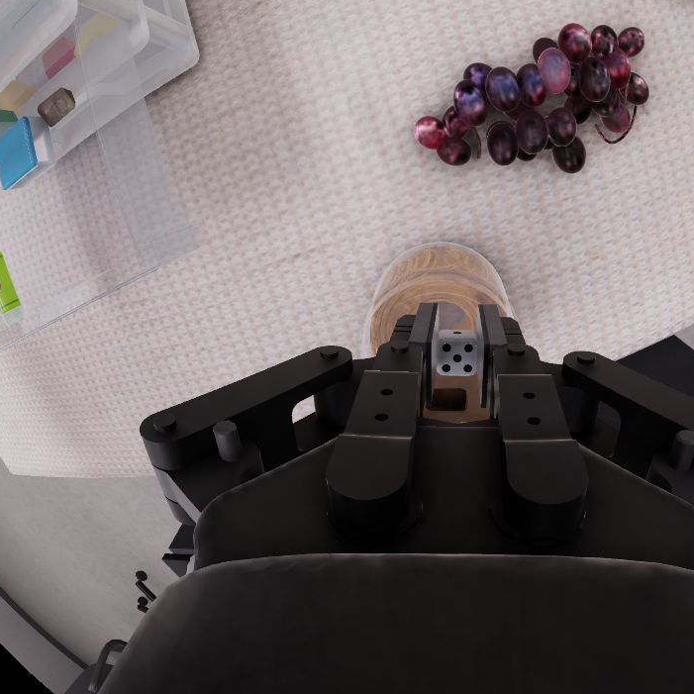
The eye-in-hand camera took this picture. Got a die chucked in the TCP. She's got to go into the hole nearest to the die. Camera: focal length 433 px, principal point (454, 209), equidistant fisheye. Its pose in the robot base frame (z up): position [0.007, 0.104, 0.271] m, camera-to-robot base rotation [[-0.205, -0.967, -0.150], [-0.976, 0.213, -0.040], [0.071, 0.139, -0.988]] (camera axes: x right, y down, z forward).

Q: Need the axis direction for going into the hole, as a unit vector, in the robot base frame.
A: [-0.97, 0.22, 0.00]
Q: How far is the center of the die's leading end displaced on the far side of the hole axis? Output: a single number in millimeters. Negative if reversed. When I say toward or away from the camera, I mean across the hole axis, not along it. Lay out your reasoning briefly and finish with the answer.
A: Leading end at (456, 371), hole at (446, 399)
Gap along the axis ≈ 10.2 mm
Pushed straight in, it lands at (455, 393)
Its miss has a component of 5.9 px away from the camera
Scale that way ≈ 1.36 px/mm
Offset = 5.9 / 1.36 = 4.3 mm
Answer: 4.3
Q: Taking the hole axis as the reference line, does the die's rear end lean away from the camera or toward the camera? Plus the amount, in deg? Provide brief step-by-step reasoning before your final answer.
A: If it were straight, the die would be seen about 61° from end-on
It's seen about 70° from end-on
Its rear end leans 70 - 61 = 9° away from the camera, so its leading end points toward the camera
Answer: away, 9°
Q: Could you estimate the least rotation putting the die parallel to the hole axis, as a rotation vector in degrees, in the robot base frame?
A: [-2, -9, 1]
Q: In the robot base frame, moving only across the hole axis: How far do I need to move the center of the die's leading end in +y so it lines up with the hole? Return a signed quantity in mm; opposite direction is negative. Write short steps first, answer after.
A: Move right ≈ -3.5 mm, along [-0.22, -0.97, 0.07]
Move away from the camera ≈ -4.4 mm, along [-0.02, -0.07, -1.00]
y: -3.5 × -0.97 + -4.4 × -0.07 = 3.7 mm
Answer: 3.7
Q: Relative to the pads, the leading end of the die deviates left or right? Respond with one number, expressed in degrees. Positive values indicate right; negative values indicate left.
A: 0
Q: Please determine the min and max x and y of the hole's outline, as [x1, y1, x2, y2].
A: [425, 388, 469, 410]
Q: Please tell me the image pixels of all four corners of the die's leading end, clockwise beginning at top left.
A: (437, 364), (473, 365), (476, 377), (436, 377)
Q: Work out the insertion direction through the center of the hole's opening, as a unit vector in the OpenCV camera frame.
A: [-0.02, 0.99, 0.14]
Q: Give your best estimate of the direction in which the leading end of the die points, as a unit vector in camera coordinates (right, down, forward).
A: [-0.02, 1.00, -0.03]
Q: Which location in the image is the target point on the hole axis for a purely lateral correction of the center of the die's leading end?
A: (446, 376)
